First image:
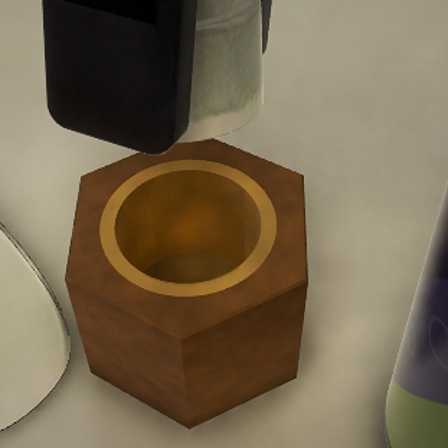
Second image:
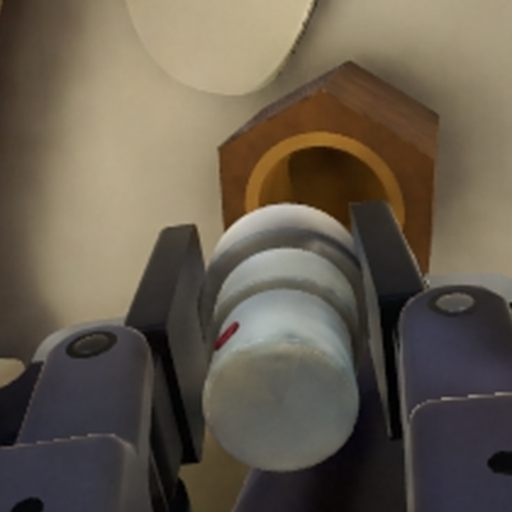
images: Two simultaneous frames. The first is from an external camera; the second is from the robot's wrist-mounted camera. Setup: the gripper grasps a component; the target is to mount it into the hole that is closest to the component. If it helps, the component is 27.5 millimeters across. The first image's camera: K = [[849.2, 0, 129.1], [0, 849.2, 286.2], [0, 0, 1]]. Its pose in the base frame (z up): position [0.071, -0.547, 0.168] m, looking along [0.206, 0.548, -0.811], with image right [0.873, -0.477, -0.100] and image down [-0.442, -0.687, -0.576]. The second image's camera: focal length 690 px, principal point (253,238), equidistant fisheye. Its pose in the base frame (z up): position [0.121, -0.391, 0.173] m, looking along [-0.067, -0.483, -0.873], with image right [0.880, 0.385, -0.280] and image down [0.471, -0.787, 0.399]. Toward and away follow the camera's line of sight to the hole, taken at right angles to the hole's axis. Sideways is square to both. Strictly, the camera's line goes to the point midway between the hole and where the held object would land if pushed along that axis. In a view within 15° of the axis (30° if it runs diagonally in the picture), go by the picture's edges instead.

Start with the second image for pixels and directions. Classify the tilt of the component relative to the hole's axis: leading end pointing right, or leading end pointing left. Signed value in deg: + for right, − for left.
-8
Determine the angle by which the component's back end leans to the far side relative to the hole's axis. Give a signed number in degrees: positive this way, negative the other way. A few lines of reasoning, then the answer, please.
Leading end at (287,280)
30 mm back along its center line: (287,351)
If it were straight, that would be at (234,378)
The difference has a component of 42.9 px to the near side
At about 5.82 px/mm, that's 42.9 / 5.82 = 7.4 mm
Its back end leans asin(7.4 / 30) = 14° that way, so its leading end points to the far side
So: -14
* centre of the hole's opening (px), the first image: (187,223)
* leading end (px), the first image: (180,105)
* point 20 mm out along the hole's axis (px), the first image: (182,153)
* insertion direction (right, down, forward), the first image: [0.10, 0.58, 0.81]
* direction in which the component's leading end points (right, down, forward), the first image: [0.09, 0.79, 0.61]
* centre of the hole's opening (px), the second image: (323,211)
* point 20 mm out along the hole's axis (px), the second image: (303,250)
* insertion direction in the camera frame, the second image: [0.28, -0.40, 0.87]
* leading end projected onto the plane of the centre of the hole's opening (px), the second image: (322,213)
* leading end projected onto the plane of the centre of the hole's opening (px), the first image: (188,225)
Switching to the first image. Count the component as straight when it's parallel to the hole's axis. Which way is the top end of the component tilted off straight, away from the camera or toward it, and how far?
Away from the camera, 17 degrees
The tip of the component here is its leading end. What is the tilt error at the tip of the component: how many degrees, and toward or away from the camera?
17° toward the camera
